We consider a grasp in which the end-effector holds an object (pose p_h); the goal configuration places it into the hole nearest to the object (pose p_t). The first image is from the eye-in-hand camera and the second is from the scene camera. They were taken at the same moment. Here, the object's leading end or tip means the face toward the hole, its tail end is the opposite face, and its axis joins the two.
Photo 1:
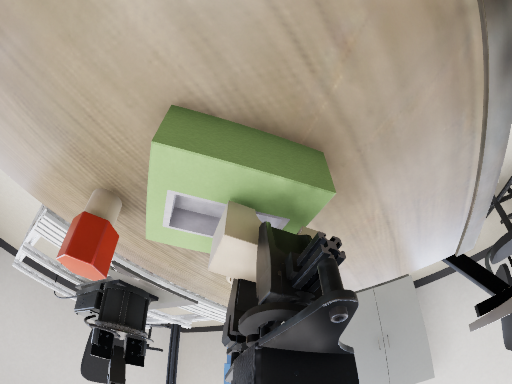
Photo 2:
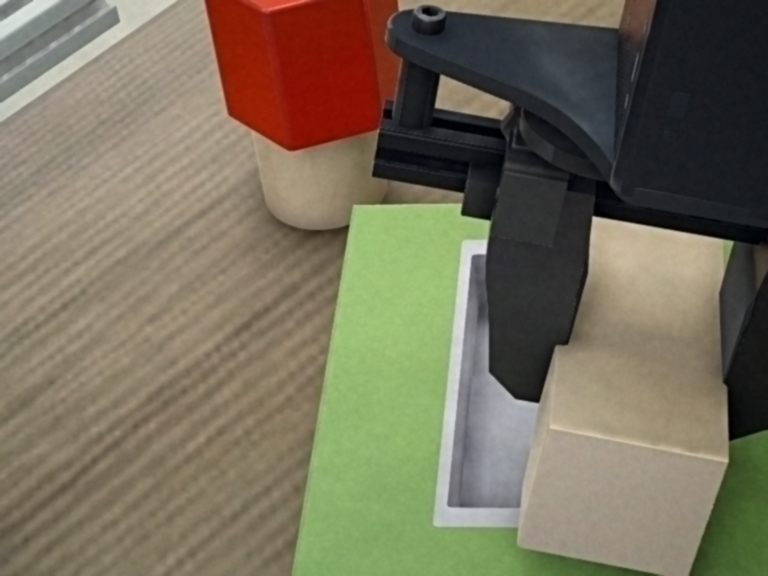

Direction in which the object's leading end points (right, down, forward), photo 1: [0.01, -0.53, 0.85]
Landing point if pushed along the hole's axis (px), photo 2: [609, 476]
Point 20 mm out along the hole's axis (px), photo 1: [220, 250]

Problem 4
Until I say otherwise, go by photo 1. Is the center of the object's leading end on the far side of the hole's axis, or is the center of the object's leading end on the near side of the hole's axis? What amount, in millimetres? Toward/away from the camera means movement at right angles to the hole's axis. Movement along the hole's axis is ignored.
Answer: 3.1 mm to the near side
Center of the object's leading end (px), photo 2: [607, 441]

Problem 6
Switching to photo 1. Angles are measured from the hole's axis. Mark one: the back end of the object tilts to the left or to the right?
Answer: left

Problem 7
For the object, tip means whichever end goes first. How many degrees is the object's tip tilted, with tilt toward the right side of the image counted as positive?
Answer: 1.9°

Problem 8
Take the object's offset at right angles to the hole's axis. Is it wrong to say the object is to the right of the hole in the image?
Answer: No

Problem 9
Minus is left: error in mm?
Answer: 29.1 mm
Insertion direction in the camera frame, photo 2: [0.11, 0.72, 0.69]
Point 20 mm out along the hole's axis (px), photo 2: [543, 300]
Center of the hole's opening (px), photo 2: [548, 372]

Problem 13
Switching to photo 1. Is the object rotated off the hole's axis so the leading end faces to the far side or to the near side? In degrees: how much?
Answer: 15.2° to the far side

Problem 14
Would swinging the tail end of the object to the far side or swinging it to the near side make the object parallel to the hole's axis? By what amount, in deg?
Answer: 15.2° to the far side
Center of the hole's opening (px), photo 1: [223, 223]
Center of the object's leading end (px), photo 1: [268, 234]
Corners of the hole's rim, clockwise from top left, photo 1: [174, 194], [282, 219], [261, 245], [168, 226]
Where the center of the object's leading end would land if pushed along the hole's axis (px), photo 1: [268, 221]

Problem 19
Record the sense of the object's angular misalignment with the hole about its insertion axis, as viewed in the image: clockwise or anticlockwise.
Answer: clockwise

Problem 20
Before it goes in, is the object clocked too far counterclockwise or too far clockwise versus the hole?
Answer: clockwise

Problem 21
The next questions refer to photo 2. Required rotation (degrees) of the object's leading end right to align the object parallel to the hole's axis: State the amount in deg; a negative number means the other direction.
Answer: 14.2

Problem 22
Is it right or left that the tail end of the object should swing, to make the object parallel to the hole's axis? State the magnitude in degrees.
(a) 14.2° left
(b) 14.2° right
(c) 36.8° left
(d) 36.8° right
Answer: a

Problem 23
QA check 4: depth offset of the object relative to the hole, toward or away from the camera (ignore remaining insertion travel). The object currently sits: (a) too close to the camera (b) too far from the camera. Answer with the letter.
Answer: a

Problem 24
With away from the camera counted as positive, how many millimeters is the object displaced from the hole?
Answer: -27.4 mm
